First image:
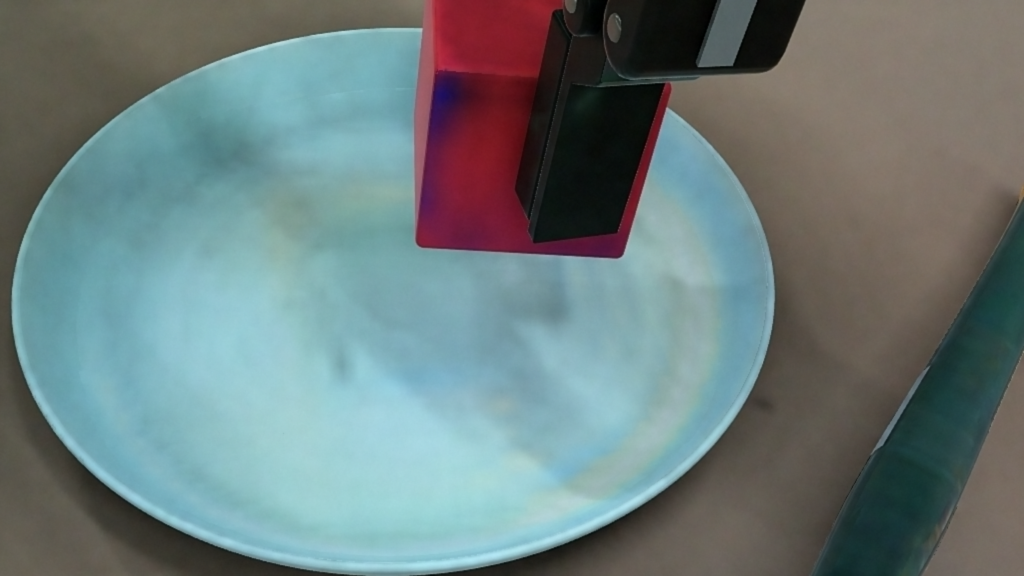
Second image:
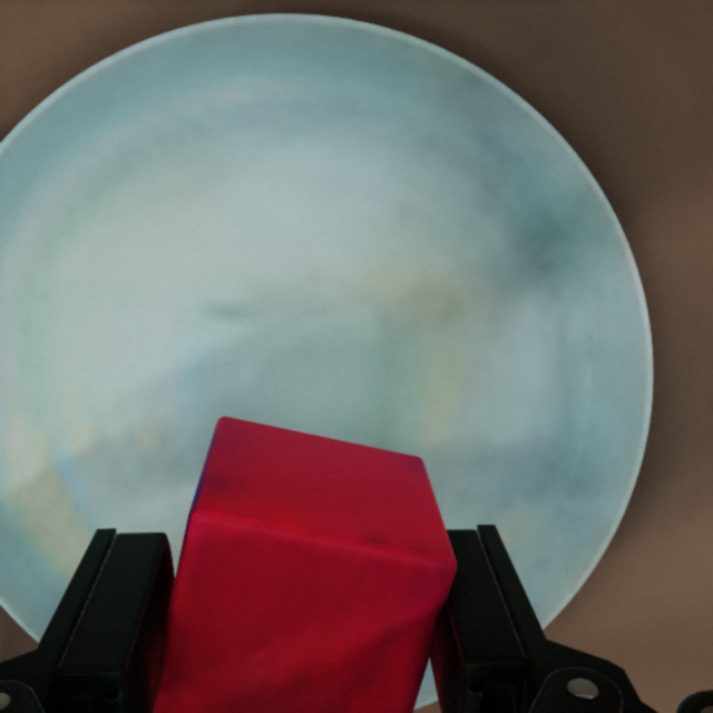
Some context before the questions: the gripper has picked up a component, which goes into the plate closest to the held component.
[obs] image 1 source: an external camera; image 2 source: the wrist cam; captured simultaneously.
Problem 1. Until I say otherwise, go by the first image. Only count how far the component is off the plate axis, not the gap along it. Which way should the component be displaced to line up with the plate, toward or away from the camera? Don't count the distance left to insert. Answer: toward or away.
toward
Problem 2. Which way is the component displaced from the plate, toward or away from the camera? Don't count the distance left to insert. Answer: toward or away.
away
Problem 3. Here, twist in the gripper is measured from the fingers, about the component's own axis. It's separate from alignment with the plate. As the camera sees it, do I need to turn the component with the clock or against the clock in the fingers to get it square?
against
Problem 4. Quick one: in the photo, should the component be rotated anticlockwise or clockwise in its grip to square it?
It should be rotated anticlockwise in its grip.
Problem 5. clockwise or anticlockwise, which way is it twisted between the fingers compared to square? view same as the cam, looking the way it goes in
clockwise
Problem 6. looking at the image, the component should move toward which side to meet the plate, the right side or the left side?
the left side
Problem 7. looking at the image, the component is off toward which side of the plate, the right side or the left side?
the right side
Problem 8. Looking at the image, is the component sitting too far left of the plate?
No
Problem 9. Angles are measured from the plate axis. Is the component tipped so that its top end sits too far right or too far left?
right
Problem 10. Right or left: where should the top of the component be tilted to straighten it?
left
